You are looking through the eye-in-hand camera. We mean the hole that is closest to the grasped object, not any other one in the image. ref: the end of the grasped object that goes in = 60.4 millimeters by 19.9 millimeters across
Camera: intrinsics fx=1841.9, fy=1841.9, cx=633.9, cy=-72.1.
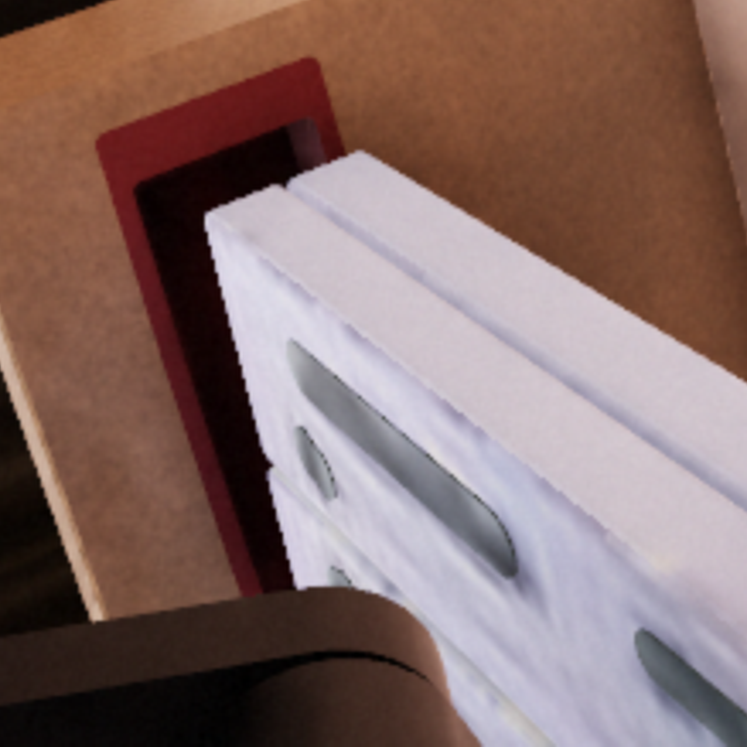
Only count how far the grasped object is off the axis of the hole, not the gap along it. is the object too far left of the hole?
no

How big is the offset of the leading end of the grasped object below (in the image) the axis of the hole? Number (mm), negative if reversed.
1

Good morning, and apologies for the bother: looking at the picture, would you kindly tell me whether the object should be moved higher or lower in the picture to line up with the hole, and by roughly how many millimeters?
Higher, by 1 mm

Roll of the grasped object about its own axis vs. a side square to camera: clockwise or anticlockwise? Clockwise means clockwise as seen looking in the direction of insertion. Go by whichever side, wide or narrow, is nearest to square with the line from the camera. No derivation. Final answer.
Clockwise

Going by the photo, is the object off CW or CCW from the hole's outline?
It's off 2° CW.

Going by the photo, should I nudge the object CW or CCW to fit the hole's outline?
Nudge it 2° CCW.

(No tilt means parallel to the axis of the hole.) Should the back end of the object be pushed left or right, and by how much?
Left, 7°

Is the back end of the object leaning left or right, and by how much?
Right, 7°

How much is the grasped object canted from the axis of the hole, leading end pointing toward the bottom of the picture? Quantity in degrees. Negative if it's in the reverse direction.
-3

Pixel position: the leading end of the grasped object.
(336, 413)

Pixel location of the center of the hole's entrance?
(298, 393)

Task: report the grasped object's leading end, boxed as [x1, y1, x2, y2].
[198, 145, 457, 670]

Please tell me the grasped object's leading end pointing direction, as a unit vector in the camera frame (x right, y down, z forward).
[-0.56, -0.17, 0.81]

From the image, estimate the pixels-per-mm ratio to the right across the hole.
8.5

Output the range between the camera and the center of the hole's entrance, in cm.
22.4 cm

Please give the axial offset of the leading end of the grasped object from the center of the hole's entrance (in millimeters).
5

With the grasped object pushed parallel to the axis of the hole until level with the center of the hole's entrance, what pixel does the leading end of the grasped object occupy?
(322, 397)
